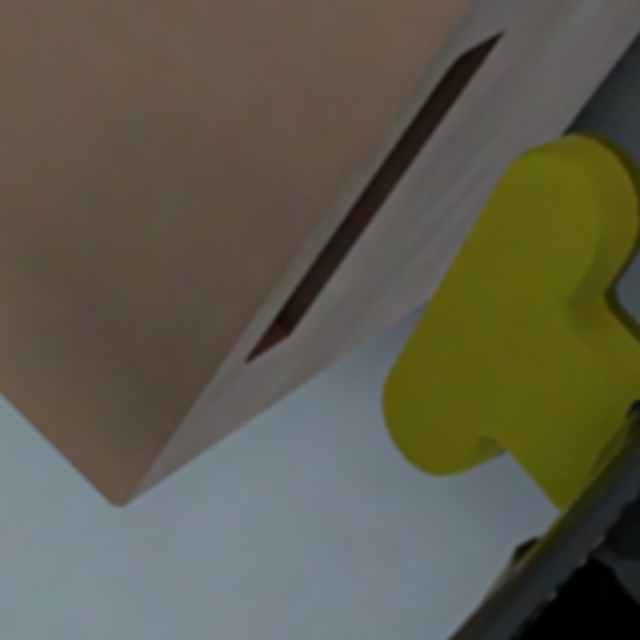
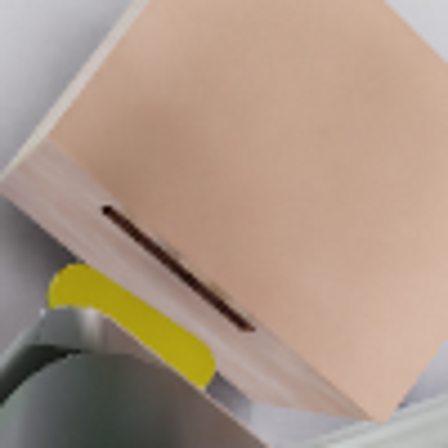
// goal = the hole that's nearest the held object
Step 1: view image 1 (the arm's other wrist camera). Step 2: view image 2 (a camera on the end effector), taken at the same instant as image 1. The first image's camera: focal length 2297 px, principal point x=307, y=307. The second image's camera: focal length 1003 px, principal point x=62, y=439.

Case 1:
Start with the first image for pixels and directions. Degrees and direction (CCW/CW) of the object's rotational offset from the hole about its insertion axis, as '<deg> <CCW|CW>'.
7 CCW
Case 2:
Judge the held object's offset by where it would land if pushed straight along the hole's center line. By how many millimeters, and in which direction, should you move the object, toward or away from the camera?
1.6 mm toward the camera
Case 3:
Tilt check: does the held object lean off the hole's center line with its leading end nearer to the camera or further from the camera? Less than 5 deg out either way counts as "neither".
further
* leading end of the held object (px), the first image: x=462, y=261
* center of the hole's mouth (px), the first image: x=367, y=206
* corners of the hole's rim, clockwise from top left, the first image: x=457, y=55, x=507, y=28, x=290, y=335, x=238, y=369
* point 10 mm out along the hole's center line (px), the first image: x=505, y=335
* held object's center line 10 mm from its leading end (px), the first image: x=584, y=398
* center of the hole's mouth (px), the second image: x=178, y=270
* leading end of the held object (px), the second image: x=148, y=307
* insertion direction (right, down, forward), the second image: [0.60, -0.80, 0.05]
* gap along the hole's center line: 5.4 mm
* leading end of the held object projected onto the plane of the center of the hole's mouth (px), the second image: x=174, y=272
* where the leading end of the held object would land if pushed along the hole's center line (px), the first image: x=388, y=192
